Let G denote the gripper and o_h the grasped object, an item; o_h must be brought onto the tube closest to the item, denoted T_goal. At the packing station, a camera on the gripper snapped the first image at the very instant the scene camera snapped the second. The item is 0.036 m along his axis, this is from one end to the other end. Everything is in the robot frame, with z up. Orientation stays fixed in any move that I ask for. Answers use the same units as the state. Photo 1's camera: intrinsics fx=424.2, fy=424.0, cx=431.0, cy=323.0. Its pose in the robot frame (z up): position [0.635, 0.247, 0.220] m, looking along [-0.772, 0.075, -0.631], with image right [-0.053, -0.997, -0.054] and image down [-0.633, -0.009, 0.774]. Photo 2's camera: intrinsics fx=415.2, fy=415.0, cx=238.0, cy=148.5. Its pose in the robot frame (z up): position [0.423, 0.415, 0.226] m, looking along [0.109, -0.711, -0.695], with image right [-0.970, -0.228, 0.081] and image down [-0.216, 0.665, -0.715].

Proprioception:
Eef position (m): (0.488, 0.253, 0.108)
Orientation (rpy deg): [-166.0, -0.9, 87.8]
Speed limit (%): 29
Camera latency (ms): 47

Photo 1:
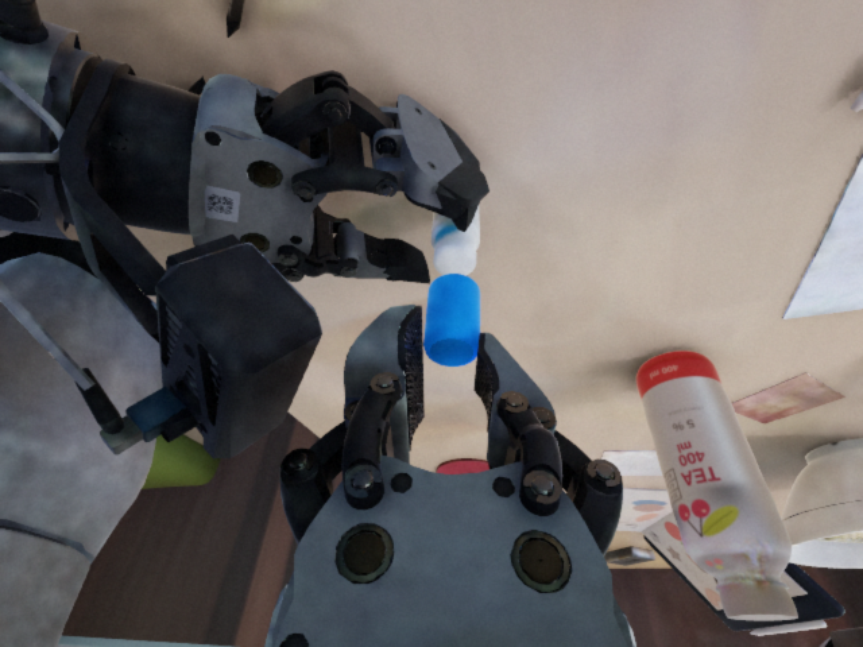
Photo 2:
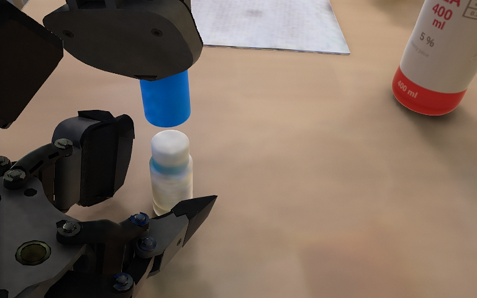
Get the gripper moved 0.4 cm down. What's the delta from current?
(0.000, 0.000, -0.004)
